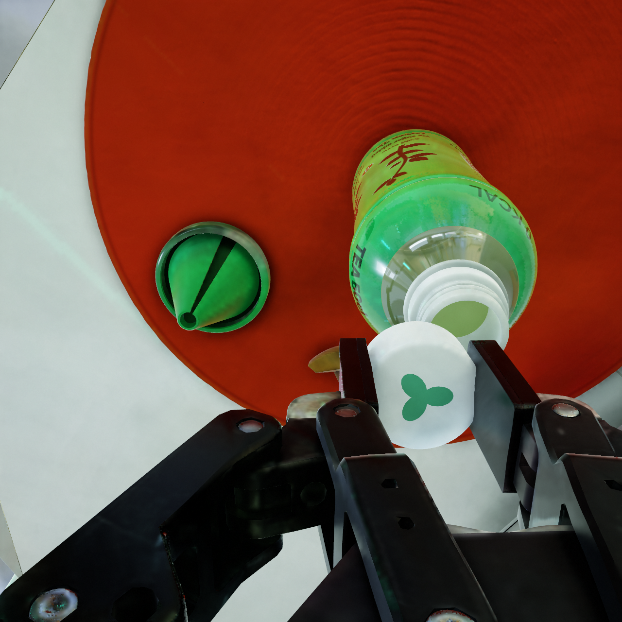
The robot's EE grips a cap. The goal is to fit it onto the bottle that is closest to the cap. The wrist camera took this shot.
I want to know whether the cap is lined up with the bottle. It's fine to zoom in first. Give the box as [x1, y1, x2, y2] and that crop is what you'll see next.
[240, 170, 580, 510]
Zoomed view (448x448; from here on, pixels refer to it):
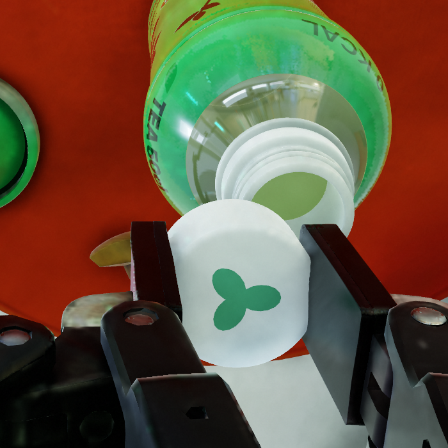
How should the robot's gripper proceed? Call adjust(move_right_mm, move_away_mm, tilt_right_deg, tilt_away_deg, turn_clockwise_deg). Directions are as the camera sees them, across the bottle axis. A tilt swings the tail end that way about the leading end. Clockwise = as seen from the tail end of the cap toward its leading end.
adjust(16.5, -1.0, -6, 5, 0)
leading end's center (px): [227, 267]
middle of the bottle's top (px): [295, 216]
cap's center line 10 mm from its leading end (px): [235, 285]
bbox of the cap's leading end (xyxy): [154, 197, 300, 334]
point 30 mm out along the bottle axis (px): [320, 284]
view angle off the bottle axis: 26°
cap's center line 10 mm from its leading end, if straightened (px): [231, 291]
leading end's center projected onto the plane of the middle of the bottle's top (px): [223, 238]
